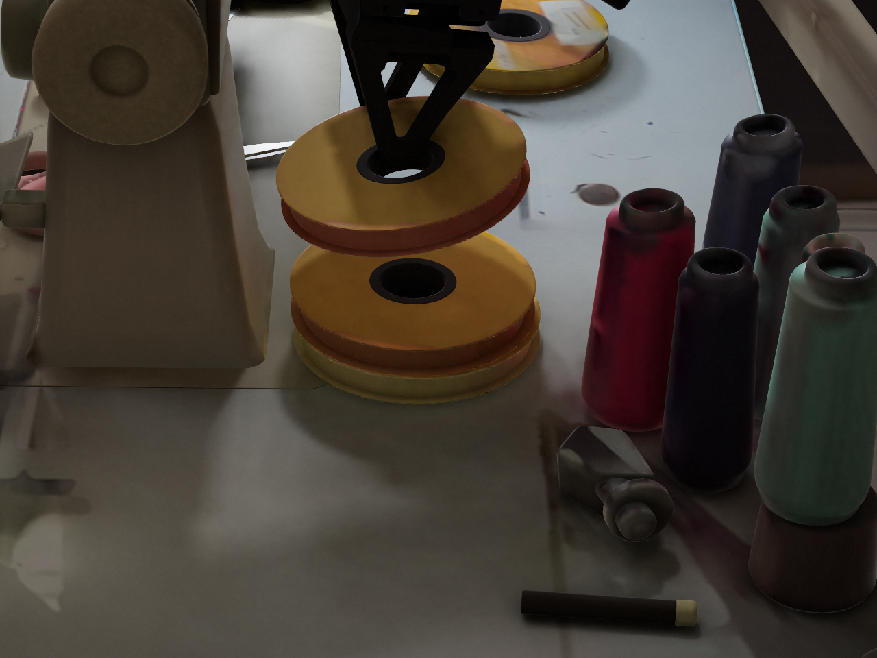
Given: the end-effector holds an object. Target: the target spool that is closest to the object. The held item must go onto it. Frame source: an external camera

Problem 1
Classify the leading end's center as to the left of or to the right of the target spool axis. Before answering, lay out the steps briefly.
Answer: Leading end at (405, 187), target spool at (412, 280)
Gap along the axis ≈ 49.2 mm
Pushed straight on, it lands at (403, 274)
Its miss has a component of 9.6 px left
Scale that way ≈ 2.05 px/mm
Offset = 9.6 / 2.05 = 4.7 mm
Answer: left
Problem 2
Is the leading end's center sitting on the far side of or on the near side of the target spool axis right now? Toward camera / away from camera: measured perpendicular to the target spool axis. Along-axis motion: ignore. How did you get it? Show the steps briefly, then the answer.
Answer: Leading end at (405, 187), target spool at (412, 280)
Gap along the axis ≈ 49.2 mm
Pushed straight on, it lands at (403, 274)
Its miss has a component of 5.3 px to the far side
Scale that way ≈ 1.08 px/mm
Offset = 5.3 / 1.08 = 4.9 mm
Answer: far side
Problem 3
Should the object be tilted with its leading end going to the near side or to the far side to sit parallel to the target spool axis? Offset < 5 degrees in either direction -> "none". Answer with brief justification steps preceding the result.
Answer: If it were straight, the object would be seen about 60° from end-on
It's seen about 59° from end-on
Its back end leans 60 - 59 = 1° to the near side, so its leading end points to the far side
Answer: none
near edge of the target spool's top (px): (411, 349)
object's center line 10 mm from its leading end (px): (402, 169)
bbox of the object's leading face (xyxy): [281, 122, 529, 257]
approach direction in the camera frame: [-0.03, 0.84, 0.54]
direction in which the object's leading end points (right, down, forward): [0.12, 0.82, 0.56]
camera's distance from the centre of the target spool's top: 124.6 cm
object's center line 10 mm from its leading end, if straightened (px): (405, 169)
